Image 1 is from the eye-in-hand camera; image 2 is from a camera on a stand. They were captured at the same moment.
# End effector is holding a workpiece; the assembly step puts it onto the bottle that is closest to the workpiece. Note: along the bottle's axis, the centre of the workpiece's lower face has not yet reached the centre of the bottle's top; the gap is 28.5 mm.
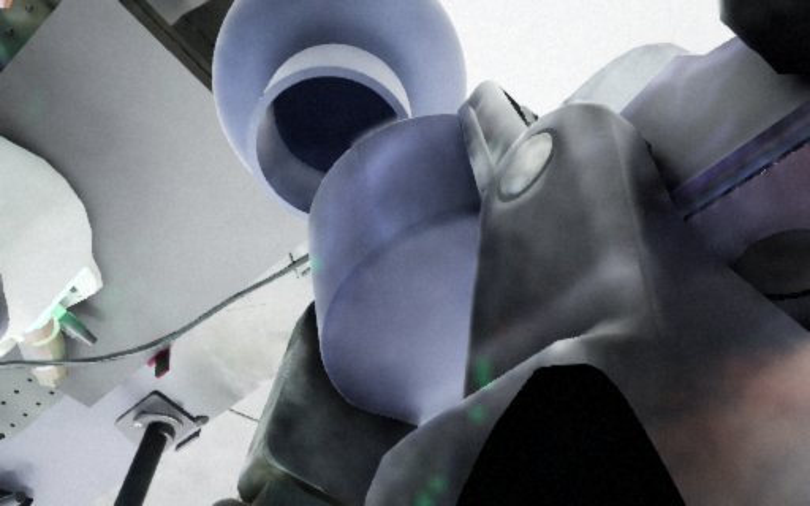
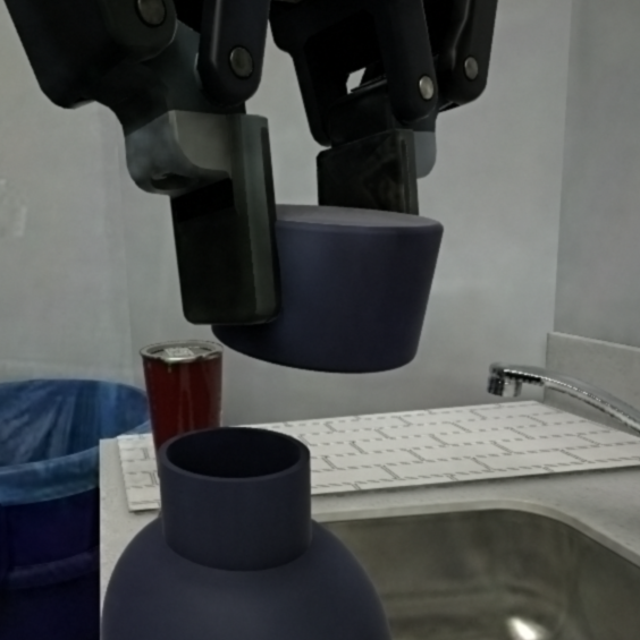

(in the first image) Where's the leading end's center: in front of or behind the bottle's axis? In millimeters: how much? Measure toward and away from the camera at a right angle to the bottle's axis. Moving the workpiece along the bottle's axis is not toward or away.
behind, 2.3 mm
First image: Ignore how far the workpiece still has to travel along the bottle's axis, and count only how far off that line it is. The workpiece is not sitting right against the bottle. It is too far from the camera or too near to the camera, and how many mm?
Too far from the camera, by 2.3 mm.
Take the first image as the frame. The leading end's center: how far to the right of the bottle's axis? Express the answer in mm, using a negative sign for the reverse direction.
18.4
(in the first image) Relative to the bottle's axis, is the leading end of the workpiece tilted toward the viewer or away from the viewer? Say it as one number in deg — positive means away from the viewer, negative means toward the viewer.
-5.7
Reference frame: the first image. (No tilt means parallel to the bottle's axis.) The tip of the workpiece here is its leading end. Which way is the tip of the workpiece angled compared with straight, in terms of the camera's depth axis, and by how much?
Toward the camera, 5.7°
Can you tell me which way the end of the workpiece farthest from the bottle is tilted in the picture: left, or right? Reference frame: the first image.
Right
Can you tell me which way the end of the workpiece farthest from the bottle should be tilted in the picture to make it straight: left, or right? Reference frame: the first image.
Left
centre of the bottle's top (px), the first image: (332, 152)
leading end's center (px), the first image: (428, 225)
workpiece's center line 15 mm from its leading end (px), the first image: (451, 279)
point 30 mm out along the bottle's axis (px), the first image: (321, 218)
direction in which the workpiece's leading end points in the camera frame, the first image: [-0.21, -0.60, 0.77]
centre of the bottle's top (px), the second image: (231, 450)
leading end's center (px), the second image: (307, 339)
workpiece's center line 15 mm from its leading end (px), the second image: (318, 272)
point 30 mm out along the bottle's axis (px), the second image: (226, 331)
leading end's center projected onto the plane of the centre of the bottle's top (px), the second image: (310, 461)
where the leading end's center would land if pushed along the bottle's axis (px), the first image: (417, 162)
